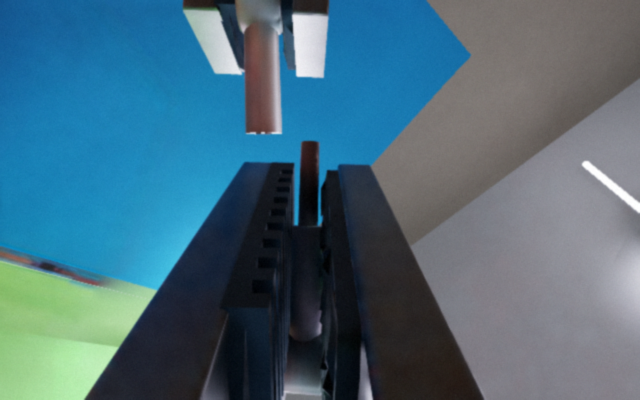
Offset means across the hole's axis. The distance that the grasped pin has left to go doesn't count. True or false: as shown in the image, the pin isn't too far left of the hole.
True

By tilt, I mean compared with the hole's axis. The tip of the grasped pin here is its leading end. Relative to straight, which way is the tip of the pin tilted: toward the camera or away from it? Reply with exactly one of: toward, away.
away

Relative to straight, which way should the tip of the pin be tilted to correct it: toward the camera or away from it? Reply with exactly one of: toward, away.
toward

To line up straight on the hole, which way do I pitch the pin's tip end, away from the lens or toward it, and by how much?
Toward the lens, 6.4°
